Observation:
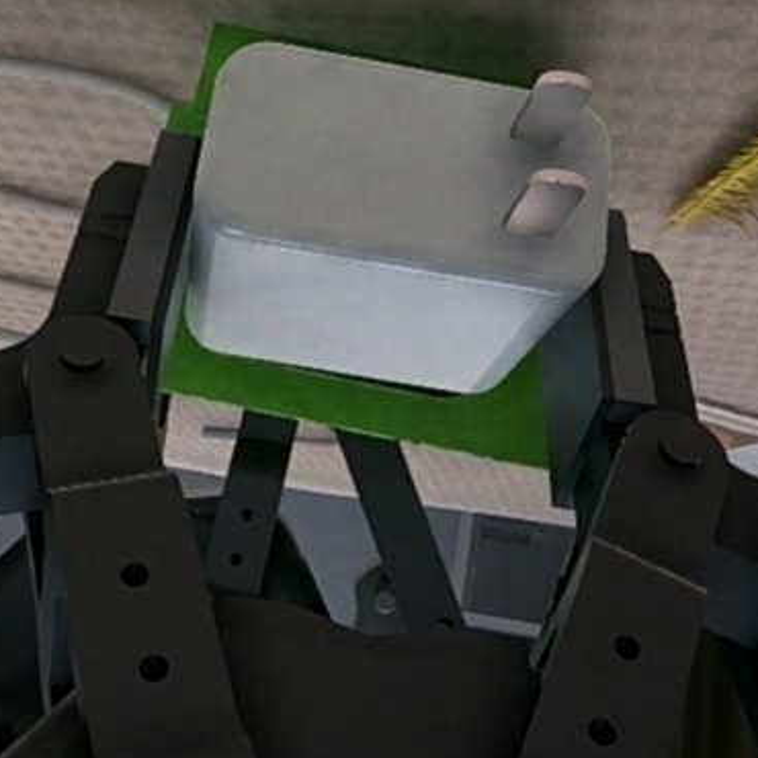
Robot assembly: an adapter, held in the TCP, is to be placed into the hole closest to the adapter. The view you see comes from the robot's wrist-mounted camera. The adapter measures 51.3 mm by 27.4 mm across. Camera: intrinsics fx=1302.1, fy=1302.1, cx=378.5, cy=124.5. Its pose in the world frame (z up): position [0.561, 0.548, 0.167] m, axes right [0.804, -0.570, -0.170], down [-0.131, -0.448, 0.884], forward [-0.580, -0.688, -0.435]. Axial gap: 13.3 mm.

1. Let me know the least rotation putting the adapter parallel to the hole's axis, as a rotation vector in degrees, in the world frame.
[13, -12, 3]
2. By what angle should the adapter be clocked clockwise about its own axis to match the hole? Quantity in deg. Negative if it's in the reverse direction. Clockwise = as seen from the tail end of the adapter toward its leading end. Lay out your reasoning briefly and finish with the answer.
Across its leading end, its midline runs from [194, 265] to [510, 319]
Matched to the hole, that would run from [196, 257] to [509, 326]
So it's rolled about 3° anticlockwise
Answer: 3
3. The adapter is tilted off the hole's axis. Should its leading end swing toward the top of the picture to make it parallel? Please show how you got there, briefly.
Leading end at [354, 292]
50 mm back along its center line: [409, 166]
If it were straight, that would be at [368, 282]
The difference has a component of 117.4 px toward the top of the picture
At about 8.13 px/mm, that's 117.4 / 8.13 = 14.4 mm
Its tail end leans asin(14.4 / 50) = 17° that way, so its leading end points toward the bottom of the picture
Answer: Yes
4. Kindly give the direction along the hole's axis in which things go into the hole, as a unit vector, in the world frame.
[-0.64, -0.72, -0.29]
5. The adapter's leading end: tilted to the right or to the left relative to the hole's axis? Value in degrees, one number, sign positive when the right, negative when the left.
-6
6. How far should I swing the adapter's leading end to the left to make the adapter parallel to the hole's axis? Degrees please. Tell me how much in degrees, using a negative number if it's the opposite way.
-6
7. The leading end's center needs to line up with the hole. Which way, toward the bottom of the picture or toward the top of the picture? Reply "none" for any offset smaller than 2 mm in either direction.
none
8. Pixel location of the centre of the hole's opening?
[351, 293]
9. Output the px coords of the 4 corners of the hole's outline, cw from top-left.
[216, 177], [520, 241], [488, 411], [178, 347]
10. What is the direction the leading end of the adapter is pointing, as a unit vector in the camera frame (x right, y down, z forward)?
[-0.16, 0.43, 0.89]
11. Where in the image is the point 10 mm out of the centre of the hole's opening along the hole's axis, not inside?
[353, 292]
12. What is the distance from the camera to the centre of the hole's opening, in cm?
22.2 cm
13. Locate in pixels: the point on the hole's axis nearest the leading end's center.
[354, 291]
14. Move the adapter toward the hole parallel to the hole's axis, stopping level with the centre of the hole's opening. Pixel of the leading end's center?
[351, 294]
